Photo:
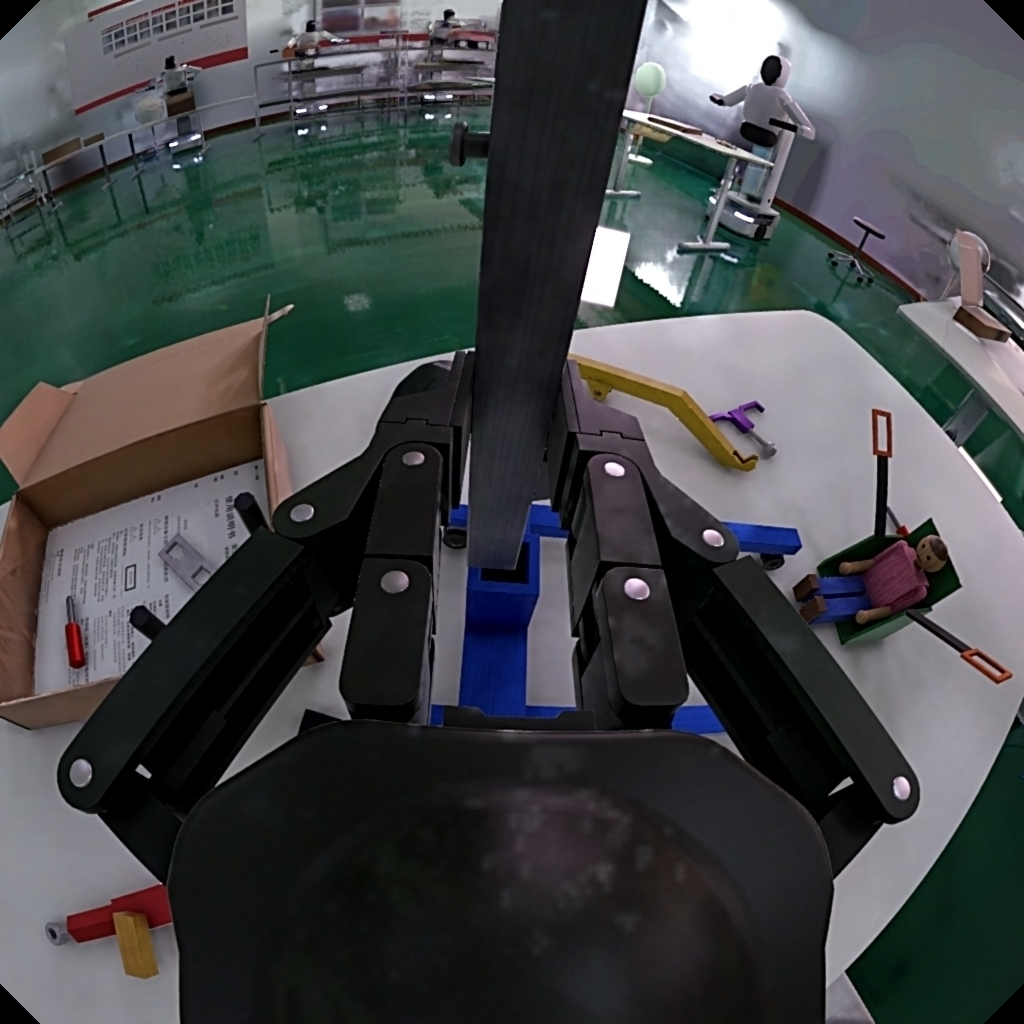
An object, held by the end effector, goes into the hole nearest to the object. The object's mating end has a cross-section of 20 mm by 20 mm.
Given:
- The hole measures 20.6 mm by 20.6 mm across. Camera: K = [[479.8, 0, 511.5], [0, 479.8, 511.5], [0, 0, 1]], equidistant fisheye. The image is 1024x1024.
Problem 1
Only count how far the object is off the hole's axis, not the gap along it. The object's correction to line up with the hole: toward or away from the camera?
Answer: Away

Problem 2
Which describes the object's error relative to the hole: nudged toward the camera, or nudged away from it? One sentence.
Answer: It's nudged toward the camera.

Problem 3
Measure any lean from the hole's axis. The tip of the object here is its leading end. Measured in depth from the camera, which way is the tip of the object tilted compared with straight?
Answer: Away from the camera

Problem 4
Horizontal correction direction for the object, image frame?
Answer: right

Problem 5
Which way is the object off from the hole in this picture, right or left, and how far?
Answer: Left, 6 mm
